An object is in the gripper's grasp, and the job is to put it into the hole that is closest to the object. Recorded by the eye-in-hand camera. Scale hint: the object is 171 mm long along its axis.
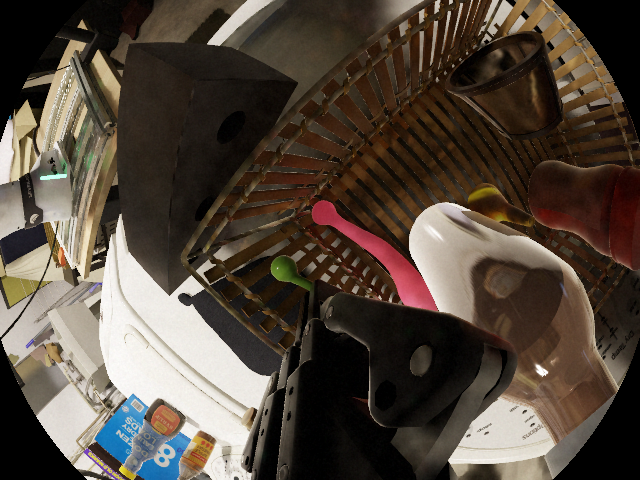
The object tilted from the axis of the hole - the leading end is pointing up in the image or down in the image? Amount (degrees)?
up, 2°
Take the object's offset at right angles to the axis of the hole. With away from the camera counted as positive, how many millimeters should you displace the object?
4.8 mm
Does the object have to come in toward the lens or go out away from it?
out
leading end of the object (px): (273, 260)
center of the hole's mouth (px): (205, 208)
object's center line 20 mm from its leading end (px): (300, 282)
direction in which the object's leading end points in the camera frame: [-0.75, -0.65, -0.11]
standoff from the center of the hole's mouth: 54.5 mm
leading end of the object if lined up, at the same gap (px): (271, 263)
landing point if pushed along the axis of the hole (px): (206, 202)
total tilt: 3°
